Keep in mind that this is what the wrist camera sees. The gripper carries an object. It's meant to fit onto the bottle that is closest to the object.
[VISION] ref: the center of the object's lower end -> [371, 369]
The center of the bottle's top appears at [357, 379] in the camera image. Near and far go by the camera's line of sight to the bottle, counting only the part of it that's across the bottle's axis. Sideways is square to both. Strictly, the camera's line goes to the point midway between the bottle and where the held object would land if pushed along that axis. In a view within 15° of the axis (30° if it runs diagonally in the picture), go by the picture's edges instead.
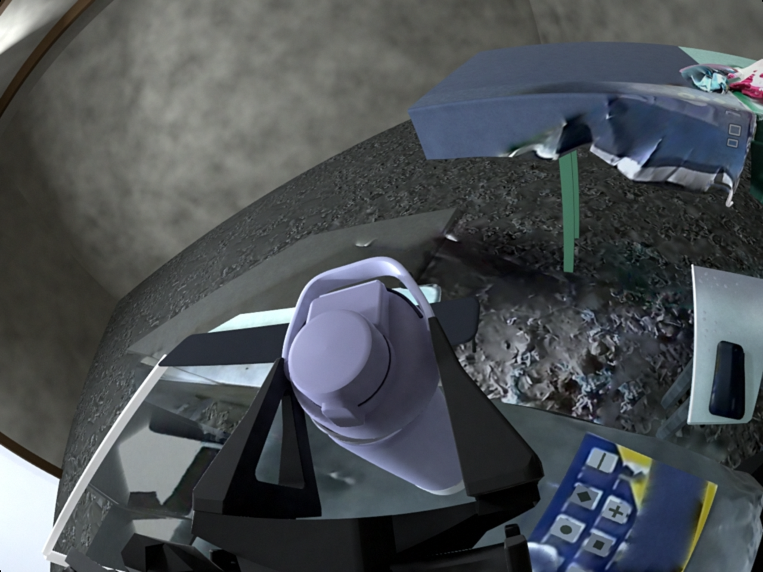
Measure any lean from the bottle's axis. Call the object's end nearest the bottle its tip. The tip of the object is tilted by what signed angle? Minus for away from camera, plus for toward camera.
-5°
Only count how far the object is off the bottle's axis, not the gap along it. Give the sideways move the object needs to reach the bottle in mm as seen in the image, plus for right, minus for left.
-8.5 mm
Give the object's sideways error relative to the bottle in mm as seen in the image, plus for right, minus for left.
+8.5 mm
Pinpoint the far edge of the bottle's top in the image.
[328, 345]
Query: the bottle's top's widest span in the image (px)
124 px
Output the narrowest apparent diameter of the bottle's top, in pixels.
98 px
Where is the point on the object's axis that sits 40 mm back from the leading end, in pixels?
[333, 328]
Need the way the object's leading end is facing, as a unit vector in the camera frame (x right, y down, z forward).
[0.35, 0.59, 0.73]
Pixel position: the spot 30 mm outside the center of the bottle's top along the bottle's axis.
[328, 348]
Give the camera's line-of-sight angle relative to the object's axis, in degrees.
33°
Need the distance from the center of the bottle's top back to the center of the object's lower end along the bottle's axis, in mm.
6.0 mm
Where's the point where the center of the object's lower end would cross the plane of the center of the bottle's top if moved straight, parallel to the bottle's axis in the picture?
[376, 374]
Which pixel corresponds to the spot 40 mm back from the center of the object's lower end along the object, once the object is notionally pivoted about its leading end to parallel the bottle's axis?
[331, 322]
